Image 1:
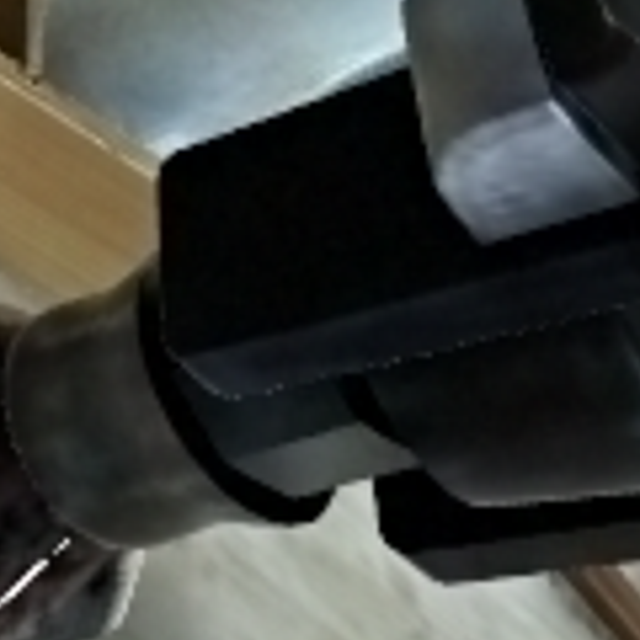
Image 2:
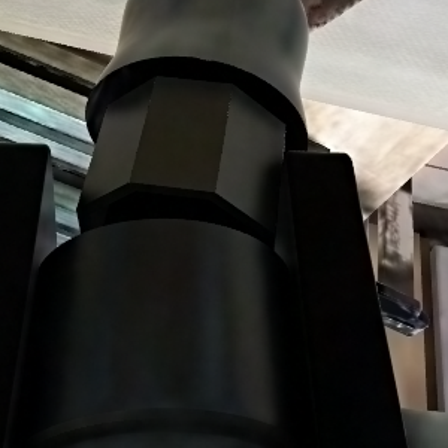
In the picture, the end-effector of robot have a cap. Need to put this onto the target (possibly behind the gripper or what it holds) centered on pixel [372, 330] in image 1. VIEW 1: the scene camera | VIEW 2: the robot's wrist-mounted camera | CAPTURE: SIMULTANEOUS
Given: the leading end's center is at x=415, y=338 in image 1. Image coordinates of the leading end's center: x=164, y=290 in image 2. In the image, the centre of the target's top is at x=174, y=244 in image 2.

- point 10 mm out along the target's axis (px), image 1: x=475, y=294
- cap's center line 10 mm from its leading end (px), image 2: x=162, y=388
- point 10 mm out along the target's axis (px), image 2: x=156, y=335
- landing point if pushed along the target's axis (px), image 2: x=171, y=255
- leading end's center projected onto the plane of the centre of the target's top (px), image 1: x=373, y=351
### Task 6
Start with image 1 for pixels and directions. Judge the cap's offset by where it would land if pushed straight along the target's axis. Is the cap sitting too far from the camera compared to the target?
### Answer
No
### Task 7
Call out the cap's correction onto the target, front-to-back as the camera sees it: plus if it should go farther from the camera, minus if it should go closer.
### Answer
+1.6 mm
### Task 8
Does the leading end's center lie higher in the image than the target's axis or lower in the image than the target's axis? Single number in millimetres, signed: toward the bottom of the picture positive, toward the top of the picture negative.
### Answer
1.6
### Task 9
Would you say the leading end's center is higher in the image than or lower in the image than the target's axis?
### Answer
lower
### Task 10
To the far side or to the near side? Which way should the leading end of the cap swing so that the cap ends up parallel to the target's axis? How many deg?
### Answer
8° to the far side
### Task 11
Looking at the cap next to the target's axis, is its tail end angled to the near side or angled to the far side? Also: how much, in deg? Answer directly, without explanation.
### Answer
8° to the far side
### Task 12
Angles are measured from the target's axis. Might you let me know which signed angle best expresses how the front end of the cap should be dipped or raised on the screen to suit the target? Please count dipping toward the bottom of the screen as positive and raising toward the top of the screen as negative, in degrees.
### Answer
+5°
